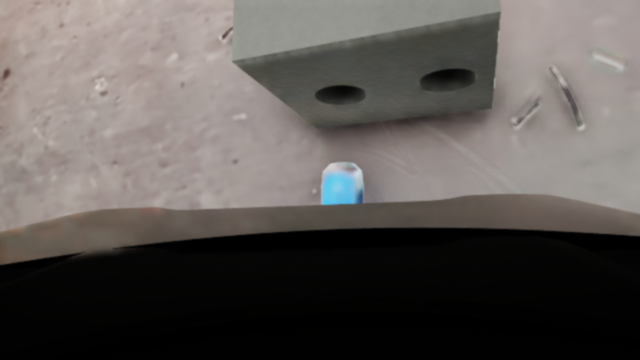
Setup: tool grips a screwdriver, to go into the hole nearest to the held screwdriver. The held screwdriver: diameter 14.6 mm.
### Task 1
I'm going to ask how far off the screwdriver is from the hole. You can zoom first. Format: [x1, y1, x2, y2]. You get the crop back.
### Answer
[220, 40, 410, 230]
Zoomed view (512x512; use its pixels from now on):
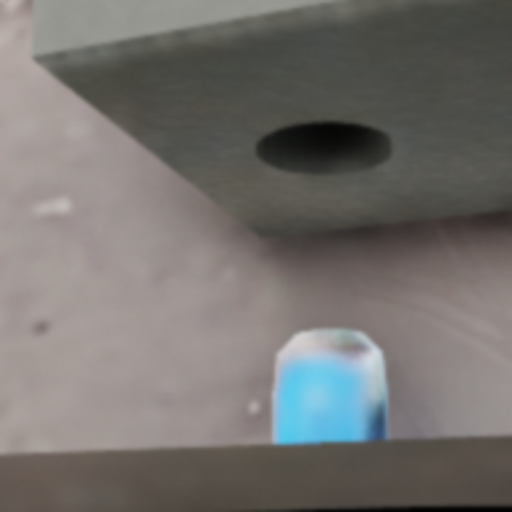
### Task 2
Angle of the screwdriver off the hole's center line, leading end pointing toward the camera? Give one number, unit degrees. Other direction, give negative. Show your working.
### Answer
If it were straight, the screwdriver would be seen about 78° from end-on
It's seen about 79° from end-on
Its rear end leans 79 - 78 = 1° away from the camera, so its leading end points toward the camera
Answer: +1
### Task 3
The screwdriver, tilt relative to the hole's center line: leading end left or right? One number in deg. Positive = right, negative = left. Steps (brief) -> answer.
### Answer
Leading end at (329, 331)
10 mm back along its center line: (330, 408)
If it were straight, that would be at (330, 408)
The difference has a component of 0.2 px right
At about 7.87 px/mm, that's 0.2 / 7.87 = 0.0 mm
Its rear end leans asin(0.0 / 10) = 0° that way
Answer: 0
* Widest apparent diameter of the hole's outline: 141 px
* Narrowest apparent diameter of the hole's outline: 53 px
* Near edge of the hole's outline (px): (325, 121)
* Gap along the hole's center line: 23.9 mm
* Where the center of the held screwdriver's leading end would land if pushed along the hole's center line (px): (327, 155)
